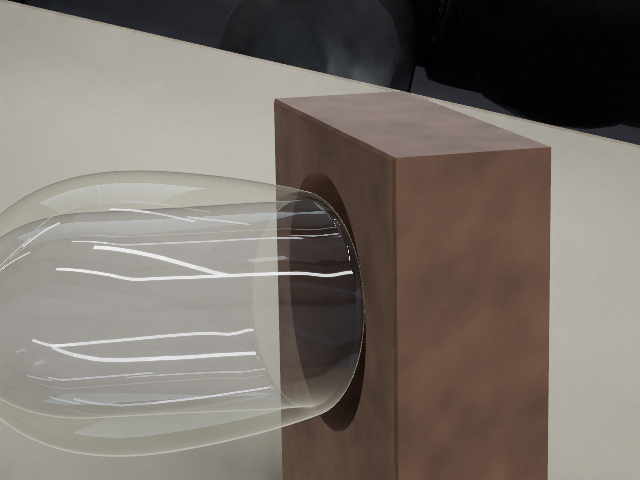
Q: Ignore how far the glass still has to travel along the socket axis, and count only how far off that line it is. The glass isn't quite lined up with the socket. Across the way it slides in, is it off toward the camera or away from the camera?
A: toward
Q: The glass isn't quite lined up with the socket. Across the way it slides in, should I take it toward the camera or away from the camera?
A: away
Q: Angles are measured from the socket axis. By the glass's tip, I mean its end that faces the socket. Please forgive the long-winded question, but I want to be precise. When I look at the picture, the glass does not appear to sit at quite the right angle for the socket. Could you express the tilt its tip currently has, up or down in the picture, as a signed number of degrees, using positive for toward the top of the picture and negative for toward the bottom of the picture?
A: -2°
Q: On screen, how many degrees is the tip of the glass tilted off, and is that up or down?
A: 2°, down
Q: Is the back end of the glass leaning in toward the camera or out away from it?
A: toward
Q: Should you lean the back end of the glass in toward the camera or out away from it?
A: away
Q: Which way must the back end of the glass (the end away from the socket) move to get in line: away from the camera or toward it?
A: Away from the camera
